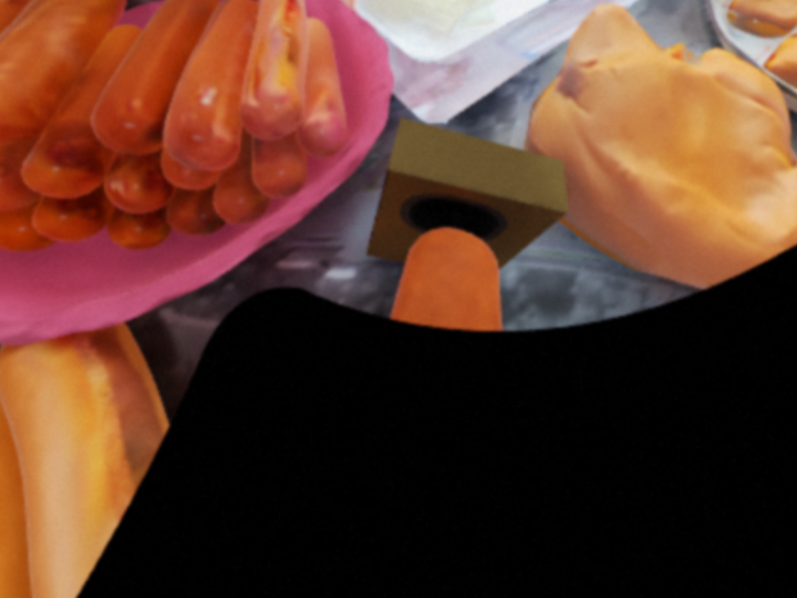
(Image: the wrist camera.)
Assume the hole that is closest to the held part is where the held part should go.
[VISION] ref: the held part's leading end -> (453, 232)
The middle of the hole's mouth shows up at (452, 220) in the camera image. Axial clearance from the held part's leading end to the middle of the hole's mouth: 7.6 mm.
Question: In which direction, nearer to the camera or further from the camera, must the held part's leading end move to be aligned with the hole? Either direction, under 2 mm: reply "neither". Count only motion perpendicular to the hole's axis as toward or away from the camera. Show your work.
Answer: Leading end at (453, 232), hole at (452, 220)
Gap along the axis ≈ 7.6 mm
Pushed straight in, it lands at (455, 209)
Its miss has a component of 11.1 px nearer to the camera
Scale that way ≈ 1.57 px/mm
Offset = 11.1 / 1.57 = 7.1 mm
Answer: further

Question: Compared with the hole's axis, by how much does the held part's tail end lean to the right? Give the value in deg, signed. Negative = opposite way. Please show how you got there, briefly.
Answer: Leading end at (453, 232)
20 mm back along its center line: (447, 304)
If it were straight, that would be at (446, 304)
The difference has a component of 0.9 px to the right
At about 3.95 px/mm, that's 0.9 / 3.95 = 0.2 mm
Its tail end leans asin(0.2 / 20) = 1° that way, so its leading end points to the left
Answer: 1

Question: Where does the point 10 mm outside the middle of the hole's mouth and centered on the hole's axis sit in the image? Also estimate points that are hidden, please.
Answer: (449, 250)
